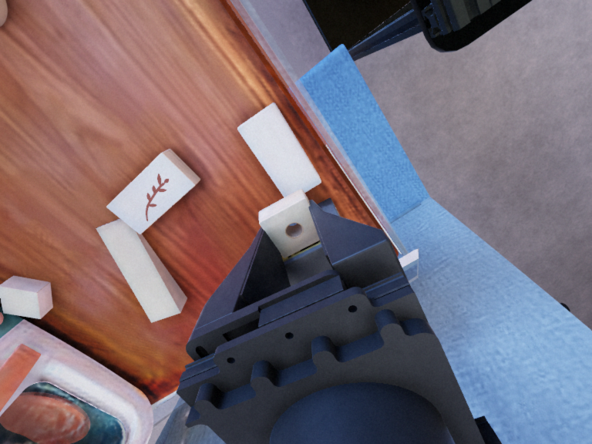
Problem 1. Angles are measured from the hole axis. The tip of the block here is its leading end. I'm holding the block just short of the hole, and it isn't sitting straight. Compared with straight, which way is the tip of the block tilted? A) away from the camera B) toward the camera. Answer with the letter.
A
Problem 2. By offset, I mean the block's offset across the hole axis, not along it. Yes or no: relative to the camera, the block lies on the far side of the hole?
No
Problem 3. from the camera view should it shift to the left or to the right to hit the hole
to the left
